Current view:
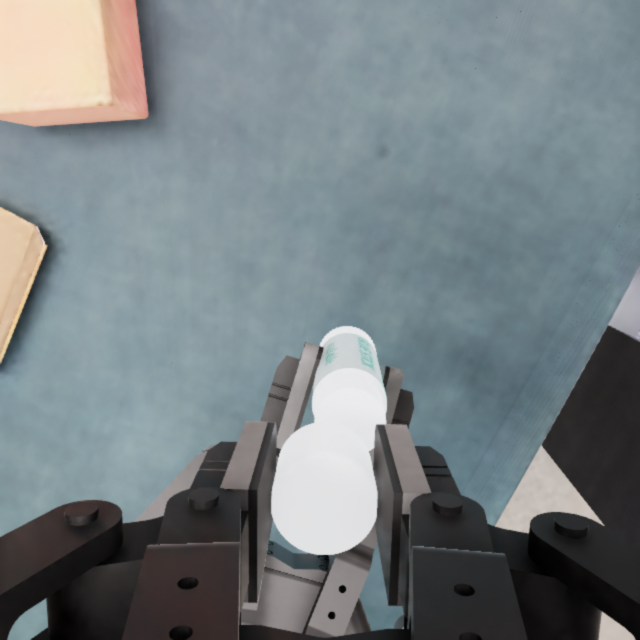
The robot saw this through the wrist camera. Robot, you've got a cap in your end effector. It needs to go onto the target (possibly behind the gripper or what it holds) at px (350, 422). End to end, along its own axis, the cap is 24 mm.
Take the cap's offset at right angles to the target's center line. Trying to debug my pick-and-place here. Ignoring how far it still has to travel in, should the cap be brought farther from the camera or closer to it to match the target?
Closer

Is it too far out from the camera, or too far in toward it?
Too far out from the camera, 3.6 mm.

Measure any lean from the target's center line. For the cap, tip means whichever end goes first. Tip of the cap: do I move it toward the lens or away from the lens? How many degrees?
Toward the lens, 4°

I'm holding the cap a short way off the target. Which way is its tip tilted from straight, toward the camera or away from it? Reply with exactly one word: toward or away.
away

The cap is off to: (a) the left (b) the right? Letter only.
a

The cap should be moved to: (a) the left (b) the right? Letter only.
b
